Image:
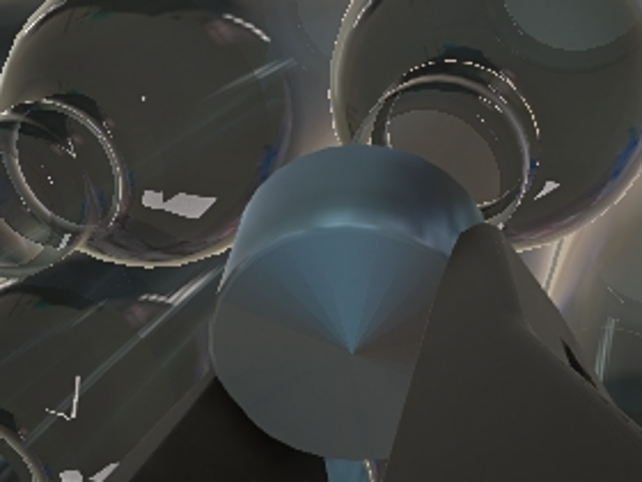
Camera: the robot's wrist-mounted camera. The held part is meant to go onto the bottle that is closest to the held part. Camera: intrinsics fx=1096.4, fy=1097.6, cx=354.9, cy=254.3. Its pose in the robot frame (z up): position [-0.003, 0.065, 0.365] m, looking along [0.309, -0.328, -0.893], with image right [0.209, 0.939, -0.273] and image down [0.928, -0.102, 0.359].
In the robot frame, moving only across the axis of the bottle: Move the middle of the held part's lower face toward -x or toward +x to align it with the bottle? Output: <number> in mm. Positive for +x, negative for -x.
2.1
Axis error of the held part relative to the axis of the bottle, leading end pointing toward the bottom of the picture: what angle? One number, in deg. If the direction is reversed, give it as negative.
-9
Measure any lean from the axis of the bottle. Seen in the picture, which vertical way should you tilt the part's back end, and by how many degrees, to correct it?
Up, 9°
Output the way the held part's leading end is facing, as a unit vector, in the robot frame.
[-0.20, -0.16, -0.97]
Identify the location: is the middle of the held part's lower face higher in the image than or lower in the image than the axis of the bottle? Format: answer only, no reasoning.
higher
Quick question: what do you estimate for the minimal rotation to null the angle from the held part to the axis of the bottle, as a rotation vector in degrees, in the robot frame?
[9, -11, 0]
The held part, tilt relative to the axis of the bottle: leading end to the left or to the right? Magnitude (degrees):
12 deg left
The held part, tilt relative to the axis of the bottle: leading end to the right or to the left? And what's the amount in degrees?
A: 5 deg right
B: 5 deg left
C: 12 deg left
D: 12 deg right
C
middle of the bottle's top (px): [428, 180]
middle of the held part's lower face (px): [363, 261]
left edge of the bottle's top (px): [343, 173]
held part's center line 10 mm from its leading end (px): [357, 312]
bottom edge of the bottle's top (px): [426, 262]
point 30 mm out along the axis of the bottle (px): [372, 258]
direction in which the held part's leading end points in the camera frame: [0.07, -0.51, 0.85]
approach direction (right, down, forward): [0.27, -0.36, 0.89]
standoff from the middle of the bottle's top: 36.3 mm
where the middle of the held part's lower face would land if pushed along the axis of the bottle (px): [433, 165]
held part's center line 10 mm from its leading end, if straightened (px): [336, 297]
